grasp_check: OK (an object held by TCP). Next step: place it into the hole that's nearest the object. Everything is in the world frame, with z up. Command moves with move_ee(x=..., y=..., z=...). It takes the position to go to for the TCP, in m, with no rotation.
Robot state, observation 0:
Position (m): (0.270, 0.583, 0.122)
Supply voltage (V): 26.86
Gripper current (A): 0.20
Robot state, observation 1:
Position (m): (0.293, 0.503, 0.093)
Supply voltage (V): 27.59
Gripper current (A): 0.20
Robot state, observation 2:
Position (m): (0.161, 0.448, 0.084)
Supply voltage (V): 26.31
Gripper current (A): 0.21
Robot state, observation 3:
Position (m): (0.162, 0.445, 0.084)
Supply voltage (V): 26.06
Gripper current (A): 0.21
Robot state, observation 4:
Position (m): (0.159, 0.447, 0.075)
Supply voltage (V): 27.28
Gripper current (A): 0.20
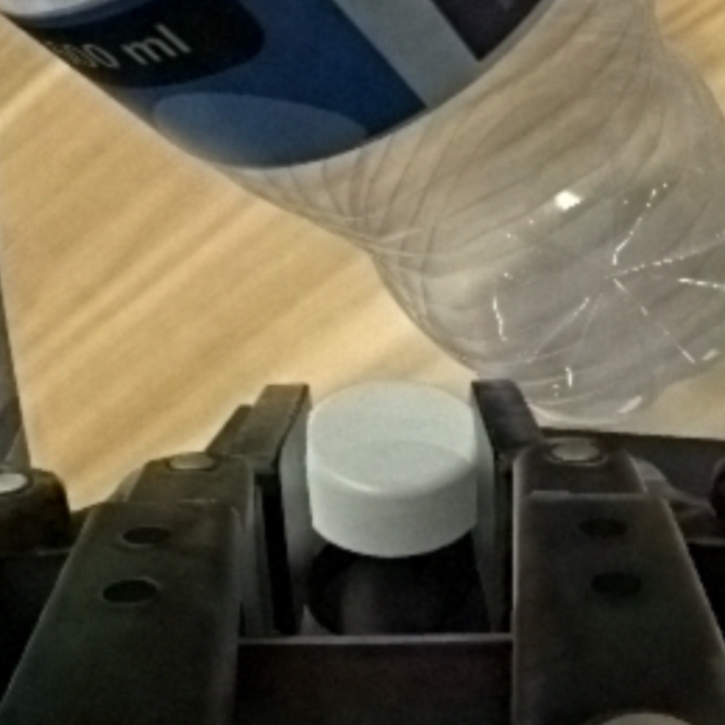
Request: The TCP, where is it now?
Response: (0.159, 0.447, 0.075)
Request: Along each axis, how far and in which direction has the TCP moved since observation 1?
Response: (-0.134, -0.056, -0.018)
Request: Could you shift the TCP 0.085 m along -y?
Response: move_ee(x=0.159, y=0.362, z=0.075)
